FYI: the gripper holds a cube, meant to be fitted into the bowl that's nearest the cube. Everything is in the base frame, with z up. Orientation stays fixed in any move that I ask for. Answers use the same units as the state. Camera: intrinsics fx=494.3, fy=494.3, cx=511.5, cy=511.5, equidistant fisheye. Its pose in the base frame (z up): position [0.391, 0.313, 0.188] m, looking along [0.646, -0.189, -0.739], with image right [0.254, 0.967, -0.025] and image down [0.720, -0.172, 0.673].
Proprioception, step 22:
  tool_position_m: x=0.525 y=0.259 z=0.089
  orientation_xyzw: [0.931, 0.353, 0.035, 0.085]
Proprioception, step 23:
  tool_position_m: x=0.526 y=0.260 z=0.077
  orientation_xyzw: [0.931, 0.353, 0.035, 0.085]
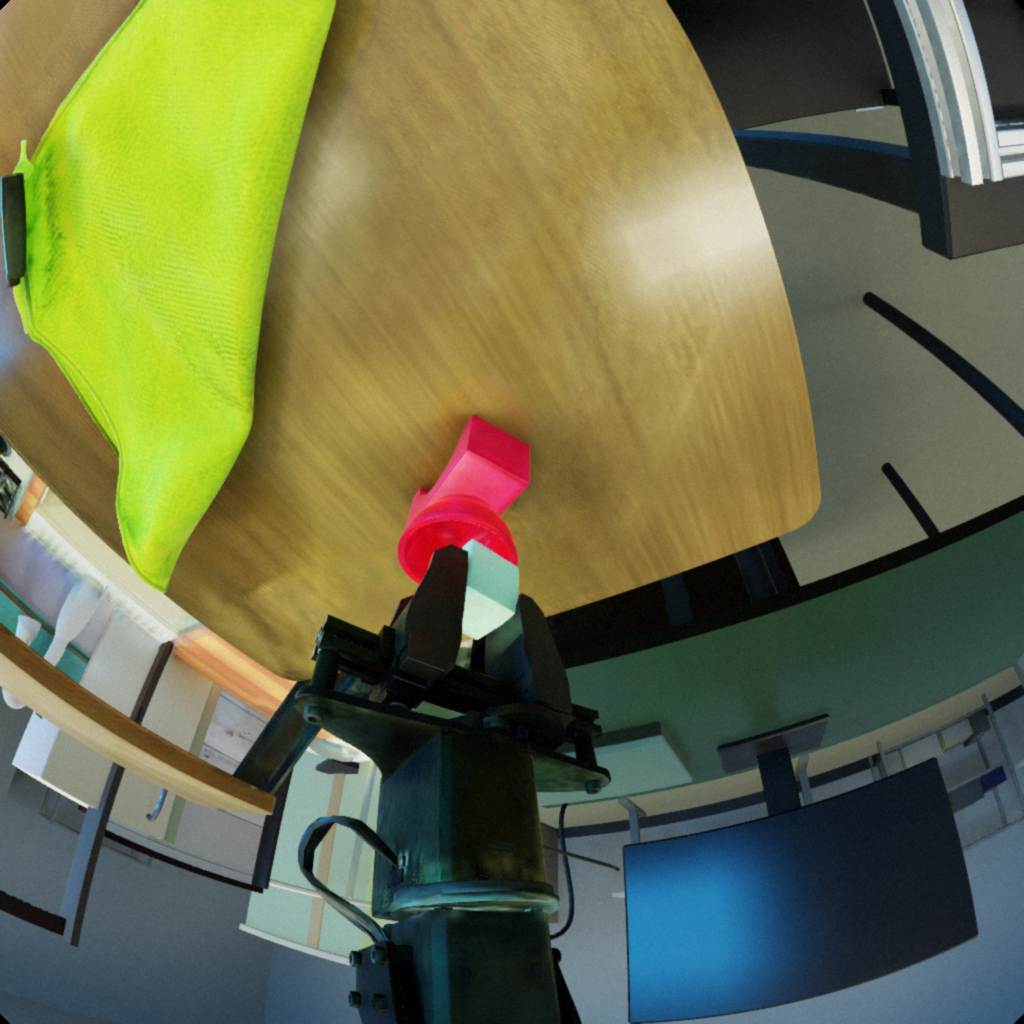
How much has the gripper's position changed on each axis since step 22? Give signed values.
x=0.001 y=0.001 z=-0.012

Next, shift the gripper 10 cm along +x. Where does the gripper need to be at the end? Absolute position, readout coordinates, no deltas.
x=0.626 y=0.260 z=0.077
